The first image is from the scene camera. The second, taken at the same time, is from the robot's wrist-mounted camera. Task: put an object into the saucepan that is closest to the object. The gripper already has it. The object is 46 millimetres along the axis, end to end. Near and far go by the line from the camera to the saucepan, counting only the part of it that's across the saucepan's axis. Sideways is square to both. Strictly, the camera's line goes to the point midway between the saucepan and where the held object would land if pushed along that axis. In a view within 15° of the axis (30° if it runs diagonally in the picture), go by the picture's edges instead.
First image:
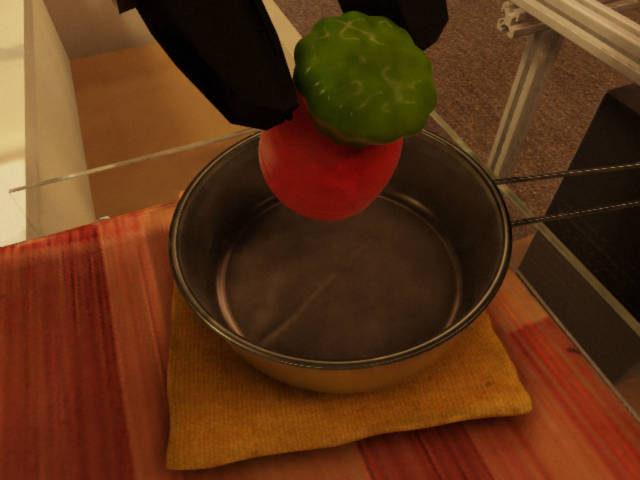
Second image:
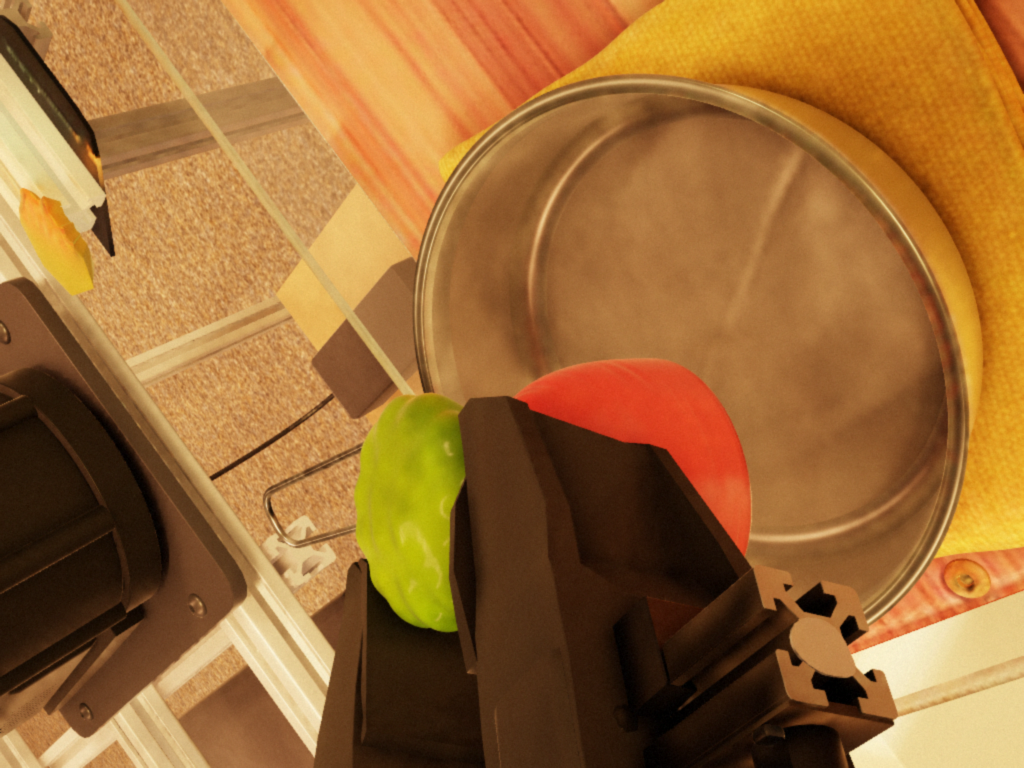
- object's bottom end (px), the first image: [321, 160]
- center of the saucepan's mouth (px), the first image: [338, 212]
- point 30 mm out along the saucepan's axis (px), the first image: [340, 126]
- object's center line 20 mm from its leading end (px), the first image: [339, 122]
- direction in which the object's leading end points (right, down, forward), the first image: [-0.23, 0.31, 0.92]
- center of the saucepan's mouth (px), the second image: [650, 397]
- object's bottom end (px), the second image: [662, 485]
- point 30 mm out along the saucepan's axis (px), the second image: [541, 484]
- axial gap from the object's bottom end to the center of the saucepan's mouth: 11.0 mm
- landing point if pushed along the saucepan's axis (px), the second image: [697, 453]
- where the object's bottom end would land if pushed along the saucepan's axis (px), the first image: [321, 188]

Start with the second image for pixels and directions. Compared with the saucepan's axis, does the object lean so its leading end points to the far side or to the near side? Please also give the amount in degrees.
near side, 3 degrees

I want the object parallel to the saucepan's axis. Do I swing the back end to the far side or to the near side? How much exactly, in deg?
near side, 3 degrees

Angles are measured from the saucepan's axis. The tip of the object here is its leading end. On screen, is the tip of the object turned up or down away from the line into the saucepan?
down

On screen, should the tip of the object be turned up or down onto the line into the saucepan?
up

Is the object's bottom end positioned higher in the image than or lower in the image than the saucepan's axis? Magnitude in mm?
lower, 11.2 mm

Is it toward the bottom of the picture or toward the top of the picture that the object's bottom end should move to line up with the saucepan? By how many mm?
up, 11.2 mm
